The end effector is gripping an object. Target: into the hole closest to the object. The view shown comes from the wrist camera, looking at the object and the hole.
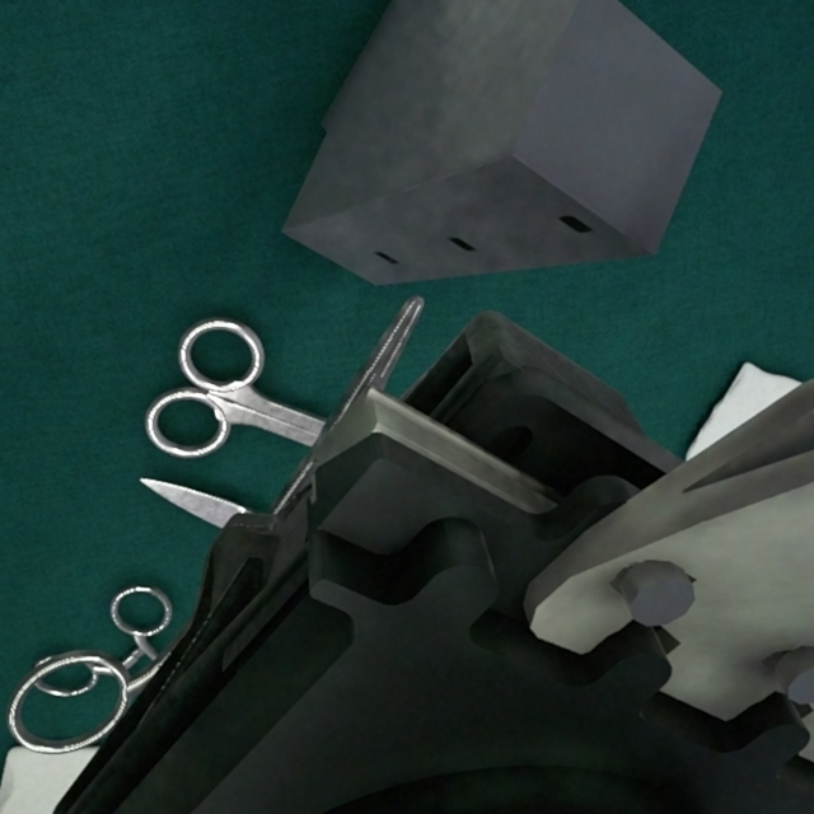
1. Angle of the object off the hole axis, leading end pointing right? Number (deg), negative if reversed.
7

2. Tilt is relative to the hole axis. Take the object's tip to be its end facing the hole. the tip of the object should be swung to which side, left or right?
left

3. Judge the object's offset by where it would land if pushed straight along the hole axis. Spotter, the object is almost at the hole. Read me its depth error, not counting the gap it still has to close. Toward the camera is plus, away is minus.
-5.1 mm

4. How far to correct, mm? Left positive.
-4.0 mm

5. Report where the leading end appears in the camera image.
(419, 296)

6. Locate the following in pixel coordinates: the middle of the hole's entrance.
(462, 244)

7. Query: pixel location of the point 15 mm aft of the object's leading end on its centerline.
(385, 354)

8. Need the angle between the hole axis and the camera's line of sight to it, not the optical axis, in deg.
72

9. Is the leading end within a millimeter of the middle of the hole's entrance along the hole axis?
no

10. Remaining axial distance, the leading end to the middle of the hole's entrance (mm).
13.4 mm

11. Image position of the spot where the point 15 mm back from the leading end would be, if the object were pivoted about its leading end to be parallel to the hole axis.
(392, 357)

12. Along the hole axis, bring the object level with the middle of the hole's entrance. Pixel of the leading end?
(443, 243)
